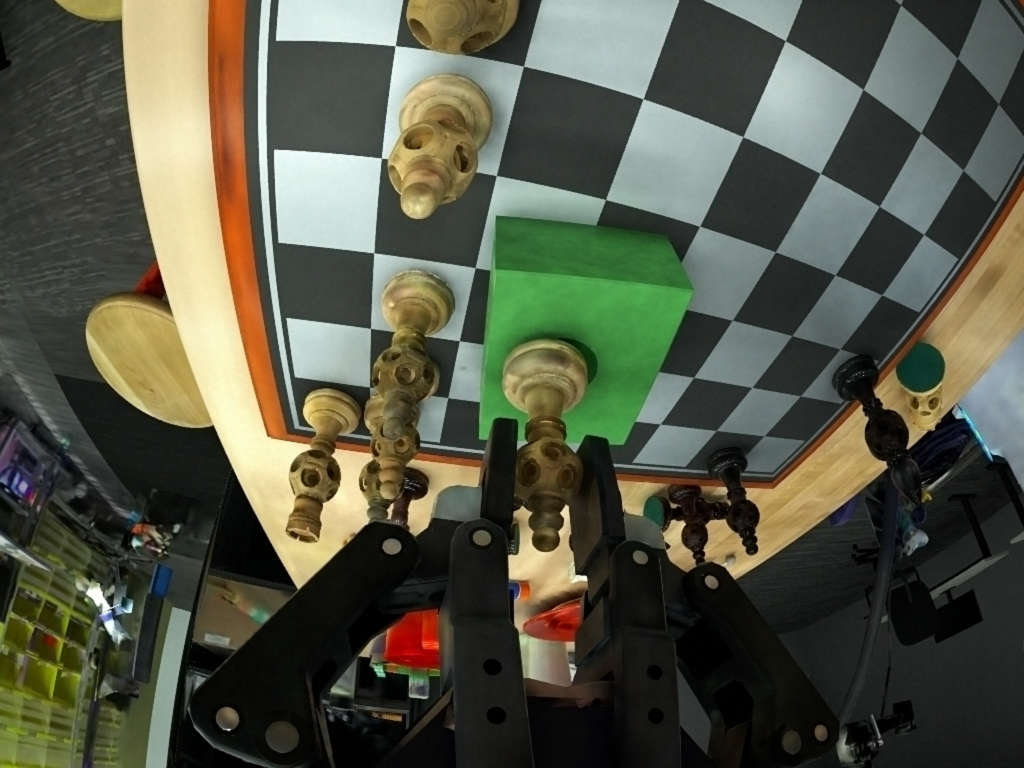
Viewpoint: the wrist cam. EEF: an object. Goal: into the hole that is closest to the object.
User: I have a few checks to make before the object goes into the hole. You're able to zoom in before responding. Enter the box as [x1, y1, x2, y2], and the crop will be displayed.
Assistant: [350, 260, 770, 680]
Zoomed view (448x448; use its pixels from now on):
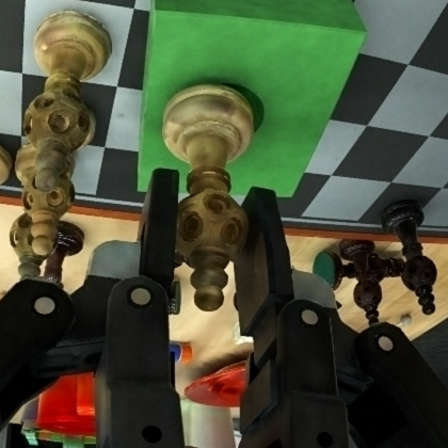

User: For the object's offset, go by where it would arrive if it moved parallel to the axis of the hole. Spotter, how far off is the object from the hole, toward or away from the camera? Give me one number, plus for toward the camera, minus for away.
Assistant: +6 mm

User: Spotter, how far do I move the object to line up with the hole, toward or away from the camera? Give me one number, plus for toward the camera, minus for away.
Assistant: -6 mm

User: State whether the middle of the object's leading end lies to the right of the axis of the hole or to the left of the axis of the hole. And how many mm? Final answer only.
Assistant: left, 3 mm

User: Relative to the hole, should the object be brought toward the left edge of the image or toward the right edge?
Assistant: It should be brought toward the right edge.

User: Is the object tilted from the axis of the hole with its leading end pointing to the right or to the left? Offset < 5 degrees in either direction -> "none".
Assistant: none

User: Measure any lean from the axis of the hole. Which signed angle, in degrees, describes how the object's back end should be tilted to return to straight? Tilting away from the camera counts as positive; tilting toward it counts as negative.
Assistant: +3°

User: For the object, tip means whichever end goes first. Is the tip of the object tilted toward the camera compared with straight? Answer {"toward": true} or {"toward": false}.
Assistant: {"toward": false}
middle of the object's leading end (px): (208, 115)
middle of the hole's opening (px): (218, 117)
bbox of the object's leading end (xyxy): [164, 82, 251, 145]
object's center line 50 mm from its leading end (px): (211, 249)
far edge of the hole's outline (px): (220, 147)
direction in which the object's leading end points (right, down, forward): [0.03, -0.71, 0.70]
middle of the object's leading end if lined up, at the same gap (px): (219, 127)
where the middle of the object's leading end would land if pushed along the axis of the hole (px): (207, 105)
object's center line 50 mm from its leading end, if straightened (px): (220, 252)
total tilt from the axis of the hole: 4 degrees
